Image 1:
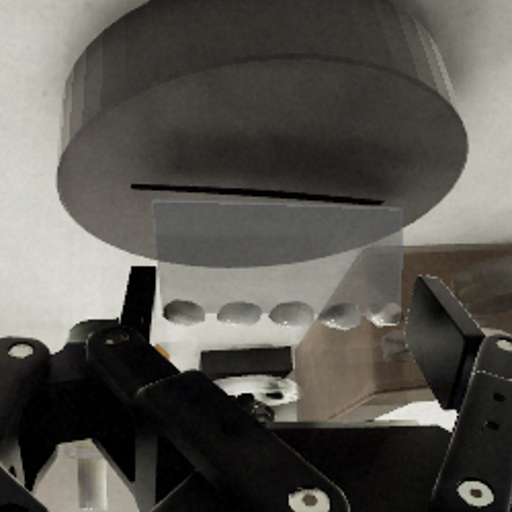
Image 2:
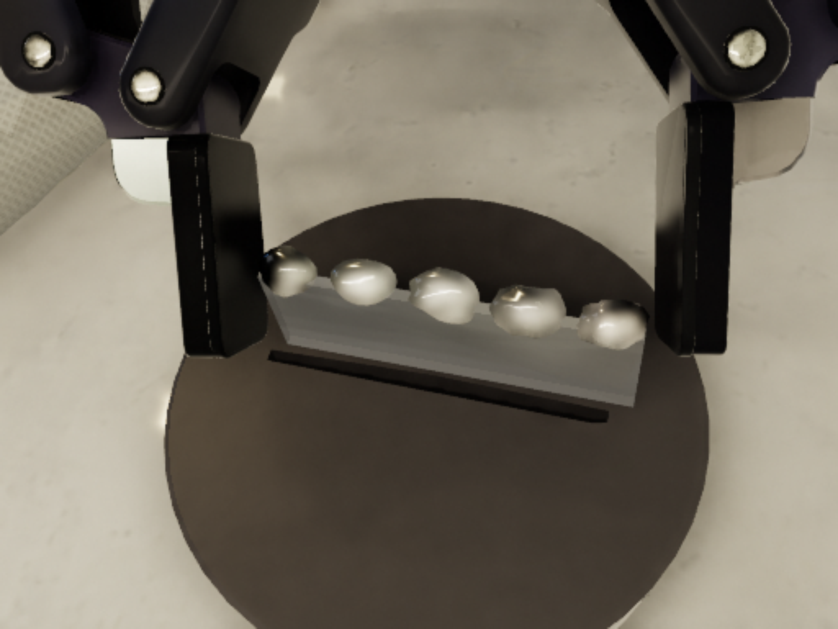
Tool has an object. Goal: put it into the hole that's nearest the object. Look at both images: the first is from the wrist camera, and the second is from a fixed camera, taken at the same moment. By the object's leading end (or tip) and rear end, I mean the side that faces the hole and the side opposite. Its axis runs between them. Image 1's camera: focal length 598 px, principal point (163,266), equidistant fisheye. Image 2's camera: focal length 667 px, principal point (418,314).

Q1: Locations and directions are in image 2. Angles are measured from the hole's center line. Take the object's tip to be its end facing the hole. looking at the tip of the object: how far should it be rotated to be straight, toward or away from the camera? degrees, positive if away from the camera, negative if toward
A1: -8°
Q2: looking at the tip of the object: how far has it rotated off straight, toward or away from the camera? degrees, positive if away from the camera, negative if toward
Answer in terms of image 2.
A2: +8°
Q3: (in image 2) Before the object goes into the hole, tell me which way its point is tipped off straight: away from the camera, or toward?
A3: Away
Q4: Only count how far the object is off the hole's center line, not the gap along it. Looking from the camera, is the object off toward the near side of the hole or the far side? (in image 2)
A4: Far side
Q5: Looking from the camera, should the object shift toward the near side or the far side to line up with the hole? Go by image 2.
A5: Near side
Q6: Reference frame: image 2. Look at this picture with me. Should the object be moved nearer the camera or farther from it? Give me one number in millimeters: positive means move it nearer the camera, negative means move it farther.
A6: +0.6 mm
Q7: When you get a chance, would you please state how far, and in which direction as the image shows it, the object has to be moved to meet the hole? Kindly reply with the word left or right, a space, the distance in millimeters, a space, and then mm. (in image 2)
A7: left 5.3 mm
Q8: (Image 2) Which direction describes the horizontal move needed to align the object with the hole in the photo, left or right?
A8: Left
